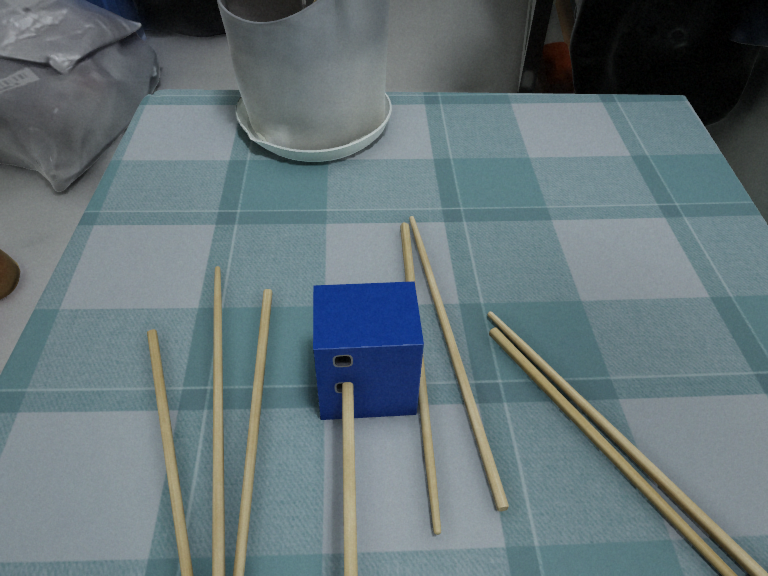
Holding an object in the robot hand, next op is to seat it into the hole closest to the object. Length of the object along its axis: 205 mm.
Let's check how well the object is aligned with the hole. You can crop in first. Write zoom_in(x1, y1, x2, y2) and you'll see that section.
zoom_in(310, 340, 410, 440)
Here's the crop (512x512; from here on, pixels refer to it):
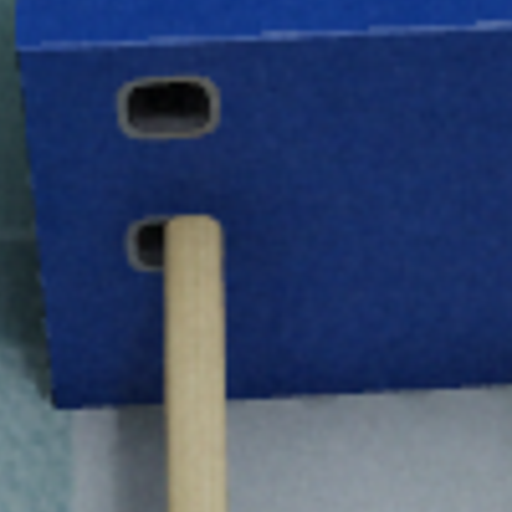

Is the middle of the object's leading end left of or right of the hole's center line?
right

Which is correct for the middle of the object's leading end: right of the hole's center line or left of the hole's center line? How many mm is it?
2 mm right

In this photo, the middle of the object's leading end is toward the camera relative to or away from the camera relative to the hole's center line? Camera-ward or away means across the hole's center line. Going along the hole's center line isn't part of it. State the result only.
toward

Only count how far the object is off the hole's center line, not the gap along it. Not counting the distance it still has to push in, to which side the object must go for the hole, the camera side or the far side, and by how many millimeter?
To the far side, 5 mm.

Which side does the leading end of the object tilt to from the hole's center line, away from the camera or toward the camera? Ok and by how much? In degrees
6.7° away

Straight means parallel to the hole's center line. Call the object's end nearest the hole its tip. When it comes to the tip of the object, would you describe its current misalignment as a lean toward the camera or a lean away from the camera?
Away
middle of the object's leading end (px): (192, 233)
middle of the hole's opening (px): (175, 244)
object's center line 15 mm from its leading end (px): (195, 363)
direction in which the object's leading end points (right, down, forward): [-0.06, -0.64, 0.77]
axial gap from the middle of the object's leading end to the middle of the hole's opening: 2 mm
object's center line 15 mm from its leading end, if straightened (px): (198, 375)
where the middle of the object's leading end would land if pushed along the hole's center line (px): (191, 211)
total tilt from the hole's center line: 6.8°
